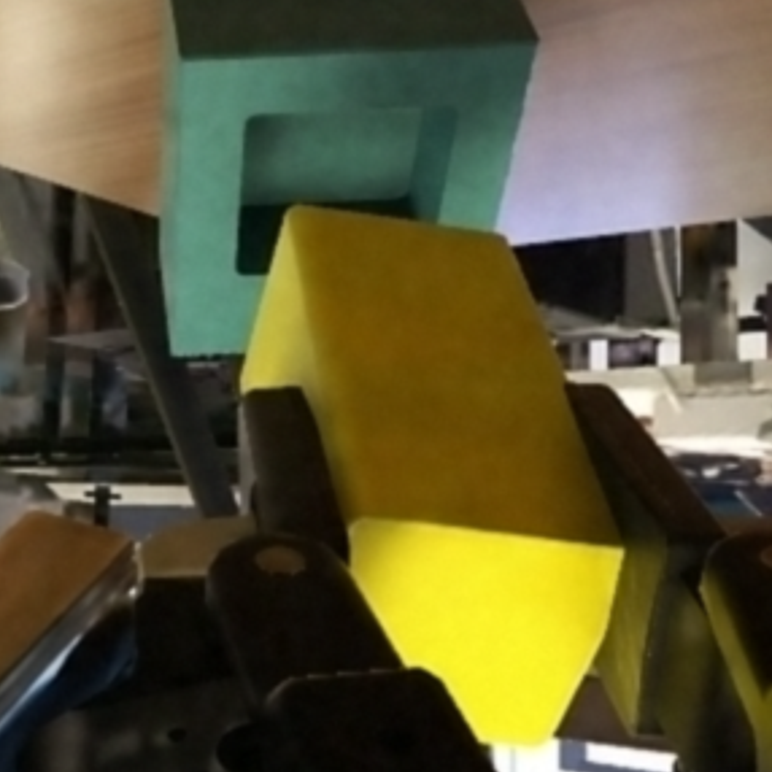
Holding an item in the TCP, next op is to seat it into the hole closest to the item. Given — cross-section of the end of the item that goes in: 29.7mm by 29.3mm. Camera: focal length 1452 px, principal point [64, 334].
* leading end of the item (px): [368, 311]
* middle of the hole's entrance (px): [341, 194]
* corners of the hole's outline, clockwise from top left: [245, 114], [460, 105], [429, 267], [234, 276]
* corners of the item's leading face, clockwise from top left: [288, 200], [511, 232], [442, 412], [237, 385]
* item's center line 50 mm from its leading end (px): [440, 577]
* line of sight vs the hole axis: 41 degrees
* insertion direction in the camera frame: [-0.03, -0.70, 0.71]
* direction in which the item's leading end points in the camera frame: [0.02, -0.57, 0.82]

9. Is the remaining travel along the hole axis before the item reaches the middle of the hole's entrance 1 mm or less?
no
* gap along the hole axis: 30.2 mm
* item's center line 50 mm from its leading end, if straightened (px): [452, 627]
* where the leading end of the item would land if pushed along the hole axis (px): [332, 171]

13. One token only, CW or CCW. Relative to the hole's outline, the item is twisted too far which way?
CW

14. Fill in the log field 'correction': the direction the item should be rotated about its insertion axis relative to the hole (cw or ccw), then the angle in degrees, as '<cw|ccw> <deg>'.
ccw 11

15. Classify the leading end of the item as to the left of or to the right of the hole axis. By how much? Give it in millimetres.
left, 0.5 mm

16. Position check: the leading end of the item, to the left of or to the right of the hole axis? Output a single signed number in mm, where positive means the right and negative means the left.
-0.5

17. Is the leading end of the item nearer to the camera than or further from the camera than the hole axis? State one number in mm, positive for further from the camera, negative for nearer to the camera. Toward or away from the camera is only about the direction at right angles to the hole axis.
-4.9

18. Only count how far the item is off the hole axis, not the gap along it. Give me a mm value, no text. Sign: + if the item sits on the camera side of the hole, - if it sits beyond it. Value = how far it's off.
4.9

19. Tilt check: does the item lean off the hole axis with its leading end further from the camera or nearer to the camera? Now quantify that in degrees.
further, 10 degrees

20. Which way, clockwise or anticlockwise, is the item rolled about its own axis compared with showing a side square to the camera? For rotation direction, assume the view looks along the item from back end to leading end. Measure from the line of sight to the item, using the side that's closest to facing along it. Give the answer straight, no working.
clockwise

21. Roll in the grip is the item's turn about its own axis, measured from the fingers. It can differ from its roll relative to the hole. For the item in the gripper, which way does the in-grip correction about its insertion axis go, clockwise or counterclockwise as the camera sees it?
counterclockwise

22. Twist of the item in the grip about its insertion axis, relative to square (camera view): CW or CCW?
CW
